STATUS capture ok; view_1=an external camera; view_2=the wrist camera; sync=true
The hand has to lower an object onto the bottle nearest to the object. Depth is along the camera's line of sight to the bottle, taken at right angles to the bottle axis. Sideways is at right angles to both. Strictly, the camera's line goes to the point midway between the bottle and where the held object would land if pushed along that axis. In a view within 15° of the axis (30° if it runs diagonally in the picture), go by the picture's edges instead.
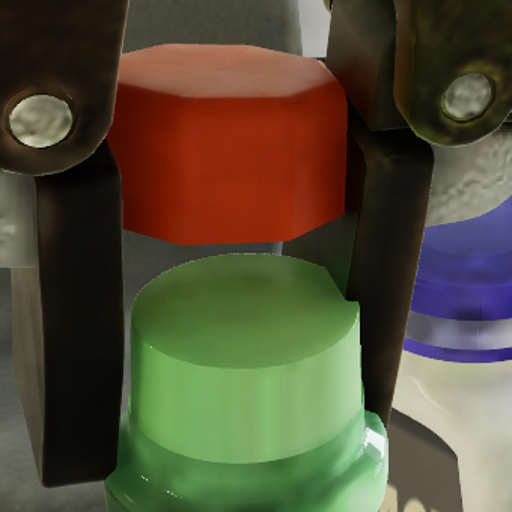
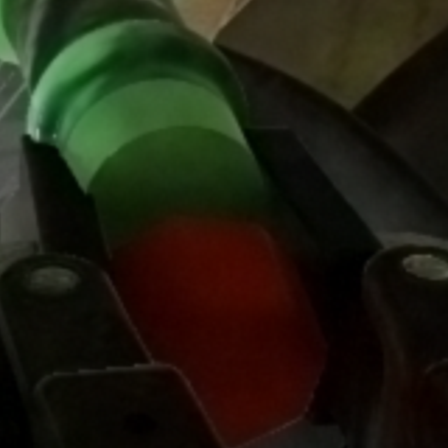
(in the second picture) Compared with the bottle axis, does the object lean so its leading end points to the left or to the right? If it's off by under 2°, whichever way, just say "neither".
Right
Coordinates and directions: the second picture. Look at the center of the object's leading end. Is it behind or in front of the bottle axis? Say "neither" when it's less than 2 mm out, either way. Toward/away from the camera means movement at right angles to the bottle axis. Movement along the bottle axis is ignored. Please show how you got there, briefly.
The second picture: leading end at (193, 295), bottle at (173, 205)
The first picture: leading end at (218, 202), bottle at (246, 306)
Let g be the gap along the axis, d the offset away from the second picture's camera, and s the offset to the right in the second picture
s ≈ -2.1 mm
In the second picture it looks 10.2 mm out along the axis: 0.6 g + 0.8 d + 0.01 s = 10.2
In the first picture it looks 10.4 mm out along the axis: 0.85 g + 0.41 d - 0.32 s = 10.4
Solving: g = 8.3 mm, d = 6.6 mm
Answer: Behind
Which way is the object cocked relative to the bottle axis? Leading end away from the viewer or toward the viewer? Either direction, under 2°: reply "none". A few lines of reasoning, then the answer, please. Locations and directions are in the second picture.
Leading end at (193, 295)
10 mm back along its center line: (211, 360)
If it were straight, that would be at (218, 351)
The difference has a component of 6.1 px away from the viewer
At about 6.97 px/mm, that's 6.1 / 6.97 = 0.9 mm
Its rear end leans asin(0.9 / 10) = 5° that way, so its leading end points toward the viewer
Answer: Toward
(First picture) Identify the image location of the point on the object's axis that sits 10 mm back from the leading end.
(218, 104)
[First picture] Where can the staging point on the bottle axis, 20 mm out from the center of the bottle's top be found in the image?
(243, 118)
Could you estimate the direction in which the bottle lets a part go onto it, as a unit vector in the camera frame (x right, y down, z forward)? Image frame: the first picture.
[-0.09, 0.89, 0.45]
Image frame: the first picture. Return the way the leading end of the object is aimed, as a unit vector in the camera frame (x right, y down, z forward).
[-0.08, 0.94, 0.32]
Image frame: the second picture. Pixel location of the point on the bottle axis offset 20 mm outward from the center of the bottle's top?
(221, 311)
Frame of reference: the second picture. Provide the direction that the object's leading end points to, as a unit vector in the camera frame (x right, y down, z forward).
[-0.02, -0.59, 0.81]
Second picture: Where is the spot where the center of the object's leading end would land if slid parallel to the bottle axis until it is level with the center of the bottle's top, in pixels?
(175, 254)
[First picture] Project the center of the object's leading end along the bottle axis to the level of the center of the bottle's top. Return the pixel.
(220, 273)
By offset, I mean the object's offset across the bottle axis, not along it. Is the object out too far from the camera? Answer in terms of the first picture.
Yes
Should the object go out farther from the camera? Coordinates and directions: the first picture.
No
